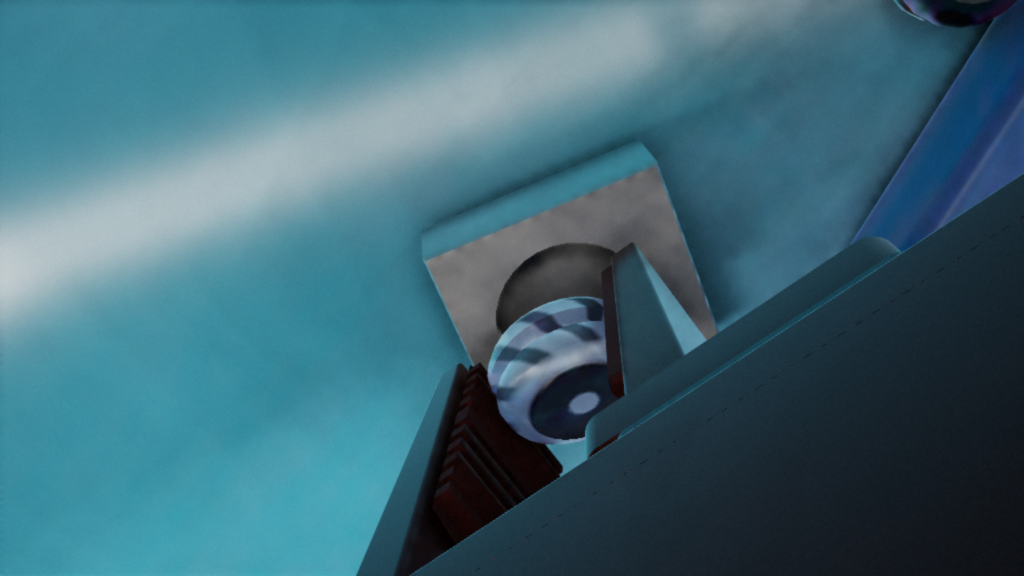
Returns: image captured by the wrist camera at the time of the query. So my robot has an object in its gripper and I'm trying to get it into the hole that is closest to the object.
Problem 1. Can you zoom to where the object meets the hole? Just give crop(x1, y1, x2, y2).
crop(340, 130, 730, 520)
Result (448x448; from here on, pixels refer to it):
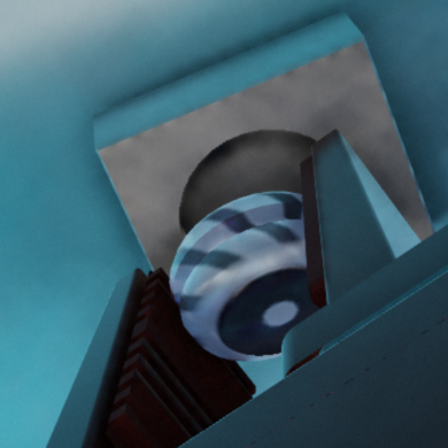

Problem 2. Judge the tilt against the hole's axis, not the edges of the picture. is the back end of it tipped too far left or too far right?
right

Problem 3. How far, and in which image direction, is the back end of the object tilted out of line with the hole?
4° to the right

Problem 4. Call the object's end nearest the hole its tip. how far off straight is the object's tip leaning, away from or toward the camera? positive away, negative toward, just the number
-25°

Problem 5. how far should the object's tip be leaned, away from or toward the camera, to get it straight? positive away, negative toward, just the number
+25°
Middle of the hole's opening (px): [267, 213]
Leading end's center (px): [249, 243]
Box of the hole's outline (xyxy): [179, 129, 354, 293]
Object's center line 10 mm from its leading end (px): [275, 301]
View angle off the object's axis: 50°
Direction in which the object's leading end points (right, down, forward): [-0.28, -0.67, 0.69]
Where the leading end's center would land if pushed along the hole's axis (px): [241, 217]
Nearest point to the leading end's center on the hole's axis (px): [277, 239]
